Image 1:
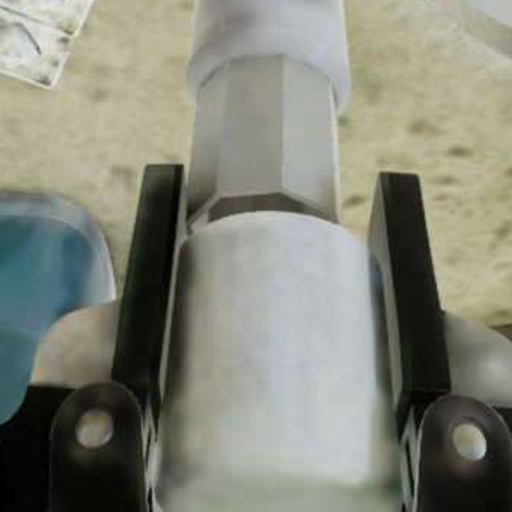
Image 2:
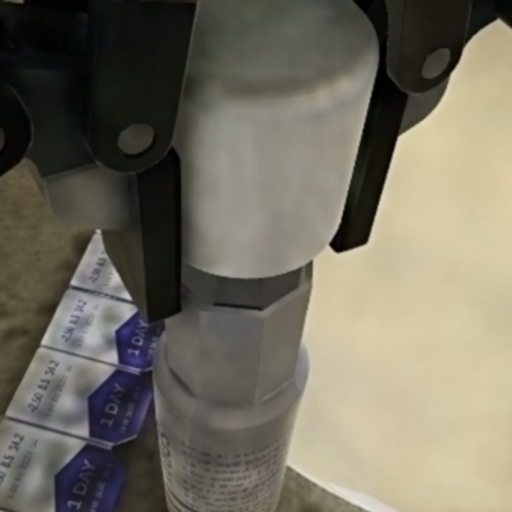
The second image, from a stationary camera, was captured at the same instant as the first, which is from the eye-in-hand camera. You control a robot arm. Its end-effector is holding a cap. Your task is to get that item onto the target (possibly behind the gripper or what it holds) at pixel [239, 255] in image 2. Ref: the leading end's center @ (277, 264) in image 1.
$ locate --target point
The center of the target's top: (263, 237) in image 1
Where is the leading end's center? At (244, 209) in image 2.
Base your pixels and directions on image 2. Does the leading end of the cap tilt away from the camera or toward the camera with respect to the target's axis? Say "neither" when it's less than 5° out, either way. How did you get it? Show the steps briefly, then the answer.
If it were straight, the cap would be seen about 44° from end-on
It's seen about 44° from end-on
Its back end leans 44 - 44 = 0°
Answer: neither

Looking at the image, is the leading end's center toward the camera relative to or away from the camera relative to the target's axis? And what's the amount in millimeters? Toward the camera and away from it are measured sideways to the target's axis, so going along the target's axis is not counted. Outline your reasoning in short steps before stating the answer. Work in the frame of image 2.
Image 2: leading end at (244, 209), target at (239, 255)
Image 1: leading end at (277, 264), target at (263, 237)
Let g be the gap along the axis, d the offset away from image 2's camera, and s the offset to the right in image 2
s ≈ 0.3 mm
In image 2 it looks 8.2 mm out along the axis: 0.66 g + 0.76 d = 8.2
In image 1 it looks 4.4 mm out along the axis: 0.84 g - 0.47 d + 0.28 s = 4.4
Solving: g = 7.5 mm, d = 4.3 mm
Answer: away, 4.3 mm

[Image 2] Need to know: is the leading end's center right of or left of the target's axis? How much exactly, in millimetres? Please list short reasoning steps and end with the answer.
Leading end at (244, 209), target at (239, 255)
Gap along the axis ≈ 7.5 mm
Pushed straight on, it lands at (242, 237)
Its miss has a component of 1.5 px right
Scale that way ≈ 5.25 px/mm
Offset = 1.5 / 5.25 = 0.3 mm
Answer: right, 0.3 mm
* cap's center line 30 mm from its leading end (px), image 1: (273, 460)
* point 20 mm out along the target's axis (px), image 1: (260, 347)
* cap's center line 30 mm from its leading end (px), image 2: (254, 68)
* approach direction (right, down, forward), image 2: [-0.09, 0.54, 0.84]
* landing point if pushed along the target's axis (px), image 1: (277, 226)

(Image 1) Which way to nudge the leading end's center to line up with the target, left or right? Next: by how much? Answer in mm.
left, 2.5 mm

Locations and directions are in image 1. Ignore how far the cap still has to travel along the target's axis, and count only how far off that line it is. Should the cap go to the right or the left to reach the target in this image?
The left
